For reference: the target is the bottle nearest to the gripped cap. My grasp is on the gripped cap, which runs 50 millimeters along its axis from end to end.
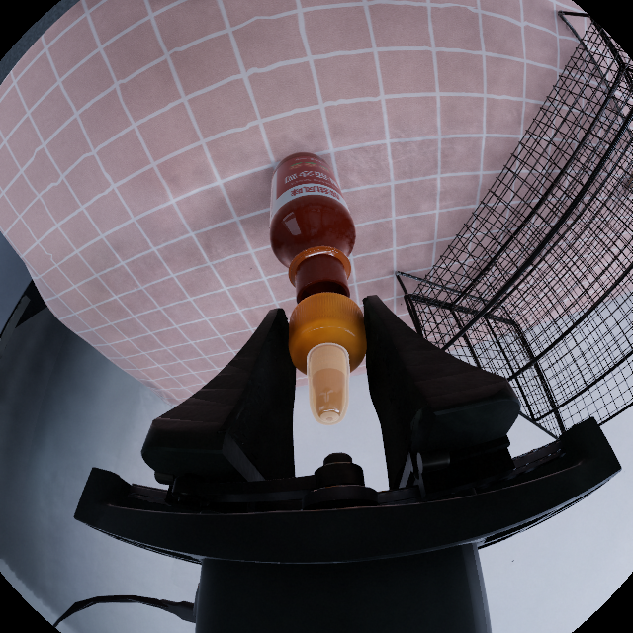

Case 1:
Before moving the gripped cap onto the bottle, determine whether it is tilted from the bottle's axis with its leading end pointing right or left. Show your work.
Leading end at (326, 324)
30 mm back along its center line: (330, 374)
If it were straight, that would be at (336, 387)
The difference has a component of 4.4 px left
At about 2.79 px/mm, that's 4.4 / 2.79 = 1.6 mm
Its tail end leans asin(1.6 / 30) = 3° that way, so its leading end points right
Final answer: right
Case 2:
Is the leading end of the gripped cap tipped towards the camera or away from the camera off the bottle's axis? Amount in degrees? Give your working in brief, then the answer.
If it were straight, the gripped cap would be seen about 52° from end-on
It's seen about 36° from end-on
Its tail end leans 52 - 36 = 16° towards the camera, so its leading end points away from the camera
Final answer: 16° away
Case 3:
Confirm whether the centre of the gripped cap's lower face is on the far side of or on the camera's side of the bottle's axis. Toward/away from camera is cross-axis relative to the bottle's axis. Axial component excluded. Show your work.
Leading end at (326, 324), bottle at (323, 298)
Gap along the axis ≈ 12.6 mm
Pushed straight on, it lands at (323, 302)
Its miss has a component of 3.7 px away from the camera
Scale that way ≈ 1.48 px/mm
Offset = 3.7 / 1.48 = 2.5 mm
Final answer: far side
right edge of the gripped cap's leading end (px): (363, 319)
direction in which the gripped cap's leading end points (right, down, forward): [-0.01, -0.56, 0.83]
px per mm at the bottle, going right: 2.2
